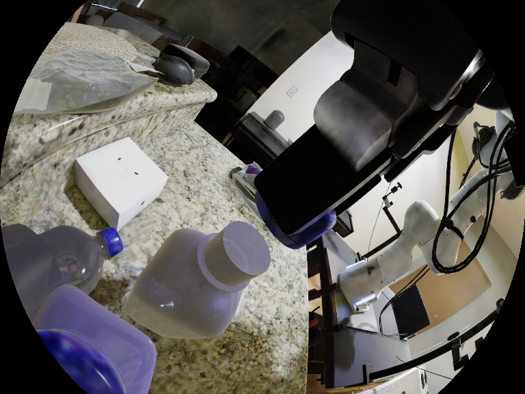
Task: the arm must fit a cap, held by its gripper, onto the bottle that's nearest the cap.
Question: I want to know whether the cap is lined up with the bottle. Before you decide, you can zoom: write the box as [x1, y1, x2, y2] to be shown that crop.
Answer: [180, 170, 320, 310]
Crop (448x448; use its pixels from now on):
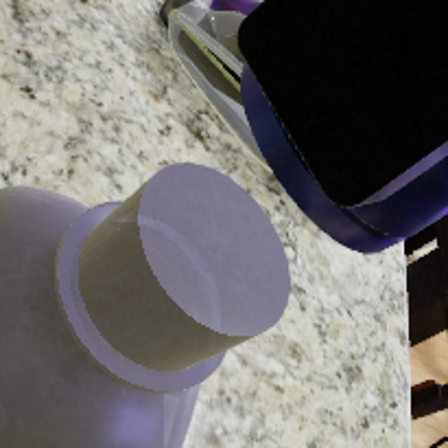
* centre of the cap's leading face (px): (323, 149)
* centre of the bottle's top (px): (220, 245)
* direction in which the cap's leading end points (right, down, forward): [-0.72, 0.57, 0.40]
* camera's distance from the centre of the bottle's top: 7.8 cm
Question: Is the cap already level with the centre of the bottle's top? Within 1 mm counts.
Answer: no
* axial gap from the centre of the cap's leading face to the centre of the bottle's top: 16.7 mm
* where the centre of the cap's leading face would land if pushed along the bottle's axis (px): (241, 210)
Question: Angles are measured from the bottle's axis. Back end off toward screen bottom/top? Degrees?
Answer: Toward screen bottom, 2°
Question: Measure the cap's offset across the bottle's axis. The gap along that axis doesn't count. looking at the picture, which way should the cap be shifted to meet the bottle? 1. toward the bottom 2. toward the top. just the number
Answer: 1
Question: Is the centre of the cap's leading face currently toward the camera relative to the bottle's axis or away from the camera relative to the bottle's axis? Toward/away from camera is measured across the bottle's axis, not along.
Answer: away
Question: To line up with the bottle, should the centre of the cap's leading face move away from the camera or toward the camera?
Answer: toward
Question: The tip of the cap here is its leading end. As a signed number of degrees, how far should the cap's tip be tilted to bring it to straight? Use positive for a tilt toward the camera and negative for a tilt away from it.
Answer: -4°
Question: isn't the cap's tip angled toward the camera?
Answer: yes
